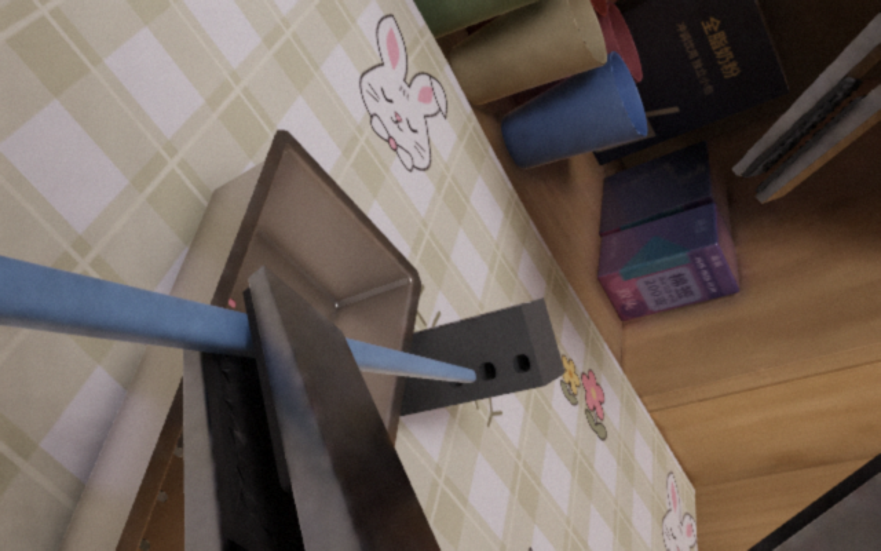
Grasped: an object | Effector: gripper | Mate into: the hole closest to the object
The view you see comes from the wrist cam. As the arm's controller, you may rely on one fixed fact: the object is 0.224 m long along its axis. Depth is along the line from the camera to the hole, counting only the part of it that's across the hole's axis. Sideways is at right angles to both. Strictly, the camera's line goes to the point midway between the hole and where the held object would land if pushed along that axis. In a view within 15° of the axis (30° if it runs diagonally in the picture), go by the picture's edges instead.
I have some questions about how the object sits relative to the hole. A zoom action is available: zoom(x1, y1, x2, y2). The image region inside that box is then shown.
zoom(400, 290, 540, 430)
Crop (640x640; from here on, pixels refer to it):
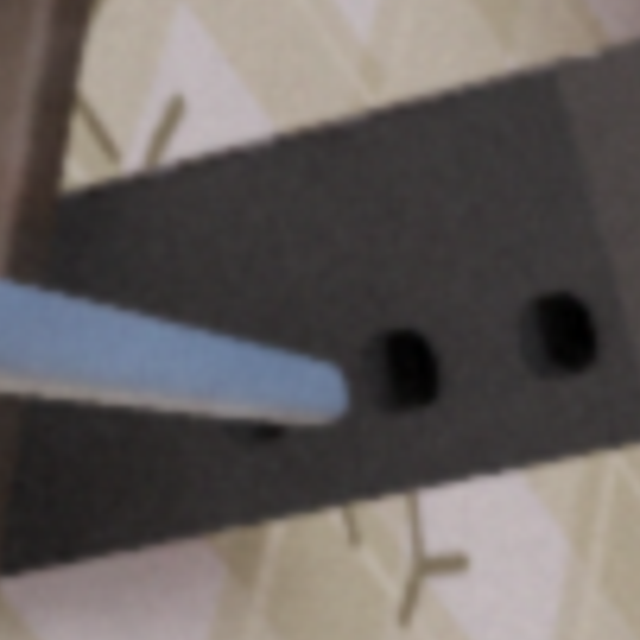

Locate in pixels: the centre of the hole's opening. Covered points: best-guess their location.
(399, 371)

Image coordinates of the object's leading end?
(320, 394)

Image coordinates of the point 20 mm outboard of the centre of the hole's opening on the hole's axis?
(298, 421)

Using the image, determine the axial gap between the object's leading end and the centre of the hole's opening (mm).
21.5

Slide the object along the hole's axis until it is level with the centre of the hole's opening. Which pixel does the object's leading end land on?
(428, 342)

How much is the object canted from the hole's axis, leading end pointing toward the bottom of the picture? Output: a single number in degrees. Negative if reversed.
8.6

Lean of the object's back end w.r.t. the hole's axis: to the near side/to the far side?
near side

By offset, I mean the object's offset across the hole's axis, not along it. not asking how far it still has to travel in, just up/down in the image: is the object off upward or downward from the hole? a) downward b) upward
b

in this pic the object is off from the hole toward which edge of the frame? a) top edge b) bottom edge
a

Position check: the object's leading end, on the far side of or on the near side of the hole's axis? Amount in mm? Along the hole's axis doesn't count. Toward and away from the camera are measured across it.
3.7 mm to the near side

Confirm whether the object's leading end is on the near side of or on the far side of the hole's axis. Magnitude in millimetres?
3.7 mm to the near side
